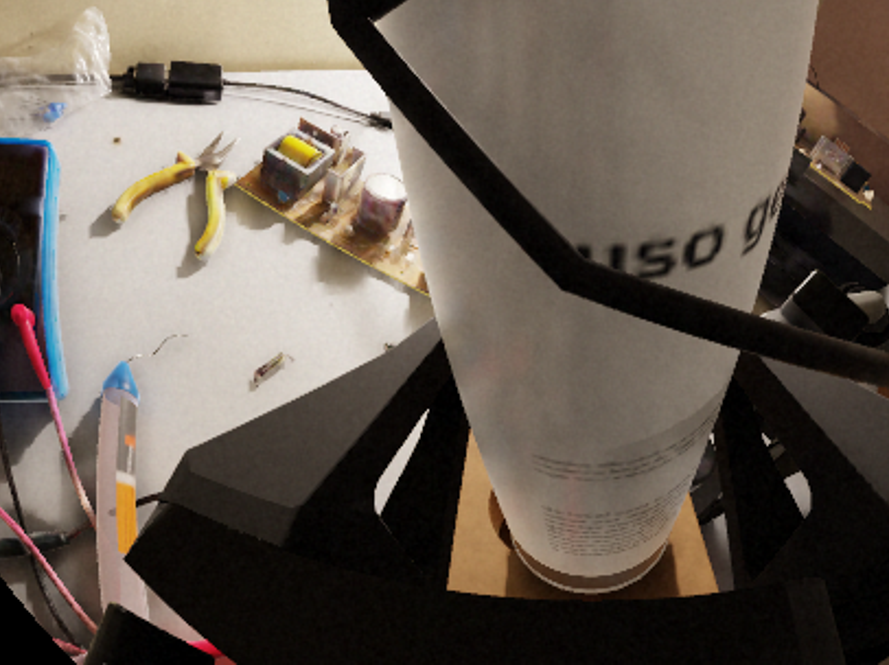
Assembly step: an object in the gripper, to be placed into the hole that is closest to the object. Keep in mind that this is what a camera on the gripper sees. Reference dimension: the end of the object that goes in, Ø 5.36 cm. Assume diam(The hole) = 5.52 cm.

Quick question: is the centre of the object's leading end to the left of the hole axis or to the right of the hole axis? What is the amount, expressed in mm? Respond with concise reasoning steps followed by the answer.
Leading end at [590, 522], hole at [566, 503]
Gap along the axis ≈ 4.1 mm
Pushed straight in, it lands at [590, 528]
Its miss has a component of 24.3 px right
Scale that way ≈ 2.88 px/mm
Offset = 24.3 / 2.88 = 8.4 mm
Answer: 8.4 mm right
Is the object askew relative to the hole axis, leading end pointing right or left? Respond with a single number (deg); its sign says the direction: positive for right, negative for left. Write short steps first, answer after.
Leading end at [590, 522]
50 mm back along its center line: [591, 463]
If it were straight, that would be at [594, 439]
The difference has a component of 3.6 px left
At about 3.77 px/mm, that's 3.6 / 3.77 = 1.0 mm
Its back end leans asin(1.0 / 50) = 1° that way, so its leading end points right
Answer: 1
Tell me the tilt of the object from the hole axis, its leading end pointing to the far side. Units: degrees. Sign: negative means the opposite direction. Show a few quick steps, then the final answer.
Leading end at [590, 522]
50 mm back along its center line: [591, 463]
If it were straight, that would be at [594, 439]
The difference has a component of 22.1 px to the near side
At about 2.84 px/mm, that's 22.1 / 2.84 = 7.8 mm
Its back end leans asin(7.8 / 50) = 9° that way, so its leading end points to the far side
Answer: 9
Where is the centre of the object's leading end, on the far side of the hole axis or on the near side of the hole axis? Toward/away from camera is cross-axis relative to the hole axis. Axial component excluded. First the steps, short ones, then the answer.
Leading end at [590, 522], hole at [566, 503]
Gap along the axis ≈ 4.1 mm
Pushed straight in, it lands at [590, 528]
Its miss has a component of 24.0 px to the near side
Scale that way ≈ 2.29 px/mm
Offset = 24.0 / 2.29 = 10.5 mm
Answer: Near side
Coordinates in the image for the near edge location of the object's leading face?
[590, 593]
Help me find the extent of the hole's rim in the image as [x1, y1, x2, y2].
[488, 446, 643, 568]
